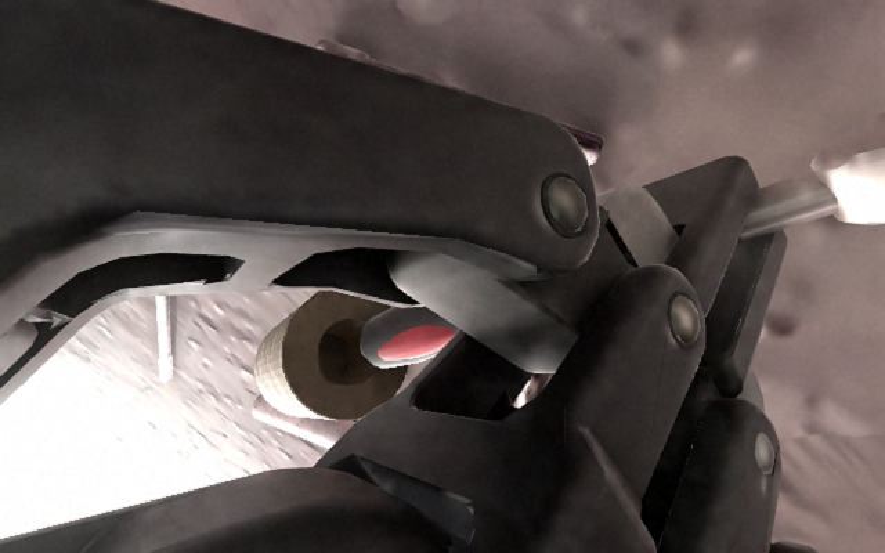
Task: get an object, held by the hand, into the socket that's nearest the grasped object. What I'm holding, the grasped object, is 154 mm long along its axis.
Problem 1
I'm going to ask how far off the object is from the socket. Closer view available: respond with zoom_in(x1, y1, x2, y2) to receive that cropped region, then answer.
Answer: zoom_in(280, 260, 450, 430)
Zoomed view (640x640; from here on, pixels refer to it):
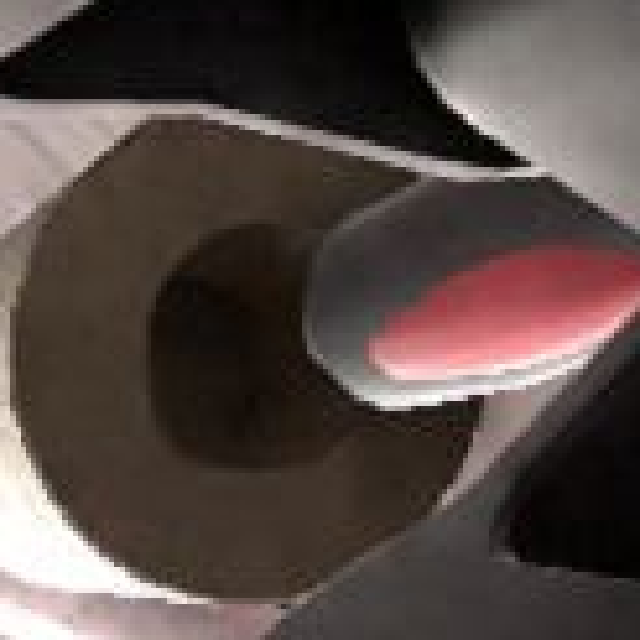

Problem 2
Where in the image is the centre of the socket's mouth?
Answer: [269, 344]

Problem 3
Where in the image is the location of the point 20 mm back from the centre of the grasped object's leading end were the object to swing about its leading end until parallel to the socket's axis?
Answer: [439, 295]

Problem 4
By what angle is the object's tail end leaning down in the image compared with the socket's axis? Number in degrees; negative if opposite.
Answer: -1

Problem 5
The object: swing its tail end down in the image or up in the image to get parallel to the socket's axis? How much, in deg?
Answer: 1° down

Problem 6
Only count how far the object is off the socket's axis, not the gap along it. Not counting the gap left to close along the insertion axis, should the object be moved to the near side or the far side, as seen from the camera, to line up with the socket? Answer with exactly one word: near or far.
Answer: near

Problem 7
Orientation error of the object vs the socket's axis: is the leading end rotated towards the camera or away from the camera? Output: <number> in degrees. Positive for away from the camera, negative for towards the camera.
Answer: -13

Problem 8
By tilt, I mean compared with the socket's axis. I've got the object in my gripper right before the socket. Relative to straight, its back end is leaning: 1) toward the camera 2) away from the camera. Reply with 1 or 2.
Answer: 2

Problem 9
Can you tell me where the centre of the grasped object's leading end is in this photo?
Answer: [346, 323]

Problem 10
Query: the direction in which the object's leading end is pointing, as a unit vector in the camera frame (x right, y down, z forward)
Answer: [-0.67, 0.30, 0.68]

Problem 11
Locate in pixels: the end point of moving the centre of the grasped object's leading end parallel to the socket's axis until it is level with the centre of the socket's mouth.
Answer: [333, 327]

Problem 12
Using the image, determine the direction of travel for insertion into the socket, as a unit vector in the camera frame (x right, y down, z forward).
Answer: [-0.51, 0.25, 0.83]

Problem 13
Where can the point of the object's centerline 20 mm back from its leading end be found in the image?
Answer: [483, 276]

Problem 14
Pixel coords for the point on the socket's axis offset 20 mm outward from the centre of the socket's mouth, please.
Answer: [353, 318]

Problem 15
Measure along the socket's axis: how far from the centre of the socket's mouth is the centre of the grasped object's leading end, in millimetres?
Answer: 3.3 mm
